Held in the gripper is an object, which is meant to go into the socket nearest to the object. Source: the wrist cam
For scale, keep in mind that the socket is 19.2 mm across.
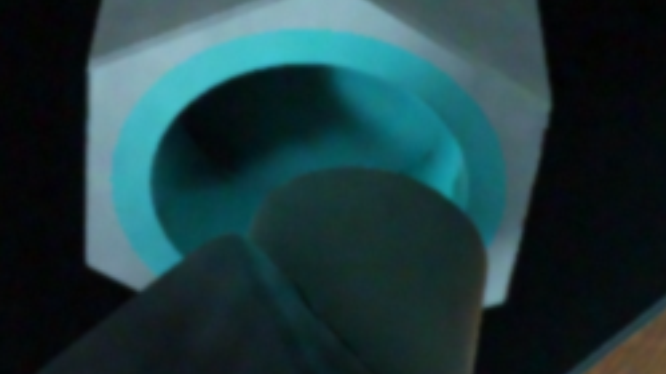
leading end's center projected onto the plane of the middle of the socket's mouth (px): (368, 195)
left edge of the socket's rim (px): (149, 189)

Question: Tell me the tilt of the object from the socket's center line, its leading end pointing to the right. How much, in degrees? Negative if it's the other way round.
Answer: +9

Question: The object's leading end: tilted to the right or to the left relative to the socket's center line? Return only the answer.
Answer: right
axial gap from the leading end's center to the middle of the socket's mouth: 0.005 m
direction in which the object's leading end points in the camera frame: [0.17, -0.67, 0.72]
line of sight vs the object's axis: 46°
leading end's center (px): (368, 249)
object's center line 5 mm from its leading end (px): (354, 312)
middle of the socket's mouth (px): (309, 192)

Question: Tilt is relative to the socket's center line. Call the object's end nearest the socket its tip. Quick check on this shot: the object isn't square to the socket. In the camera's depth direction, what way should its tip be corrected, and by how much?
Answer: Away from the camera, 4°
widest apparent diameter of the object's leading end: 242 px
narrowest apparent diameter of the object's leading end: 167 px
